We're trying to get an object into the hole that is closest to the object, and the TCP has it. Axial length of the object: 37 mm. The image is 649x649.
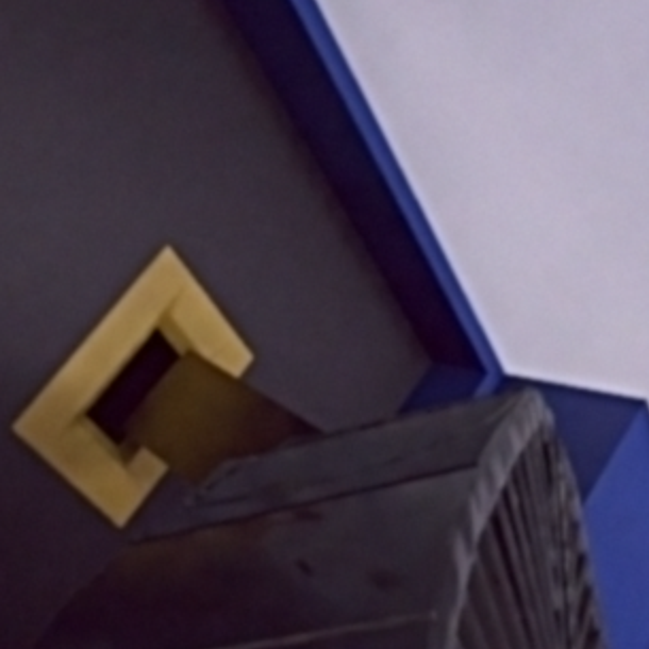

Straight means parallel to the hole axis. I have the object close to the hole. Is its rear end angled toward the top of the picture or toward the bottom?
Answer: Bottom

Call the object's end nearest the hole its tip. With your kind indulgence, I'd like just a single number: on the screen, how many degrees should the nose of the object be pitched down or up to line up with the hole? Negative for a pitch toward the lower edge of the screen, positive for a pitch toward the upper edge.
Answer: -11°

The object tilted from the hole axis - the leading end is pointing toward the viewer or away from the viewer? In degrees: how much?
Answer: Away, 4°

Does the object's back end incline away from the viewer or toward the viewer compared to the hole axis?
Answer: Toward

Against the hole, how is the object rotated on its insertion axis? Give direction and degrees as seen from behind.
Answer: Anticlockwise 6°

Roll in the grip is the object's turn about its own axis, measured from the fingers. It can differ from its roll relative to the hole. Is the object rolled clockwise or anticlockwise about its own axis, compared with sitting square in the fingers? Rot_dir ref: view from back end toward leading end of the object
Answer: Anticlockwise

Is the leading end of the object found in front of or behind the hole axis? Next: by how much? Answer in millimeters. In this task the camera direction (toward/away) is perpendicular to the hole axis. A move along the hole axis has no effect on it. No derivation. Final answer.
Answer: Behind, 2.1 mm
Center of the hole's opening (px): (144, 389)
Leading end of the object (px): (167, 399)
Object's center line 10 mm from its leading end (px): (213, 431)
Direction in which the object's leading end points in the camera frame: [-0.62, -0.40, 0.68]
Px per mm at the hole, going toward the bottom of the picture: 9.2
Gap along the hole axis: 1.4 mm
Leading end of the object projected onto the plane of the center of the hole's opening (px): (159, 396)
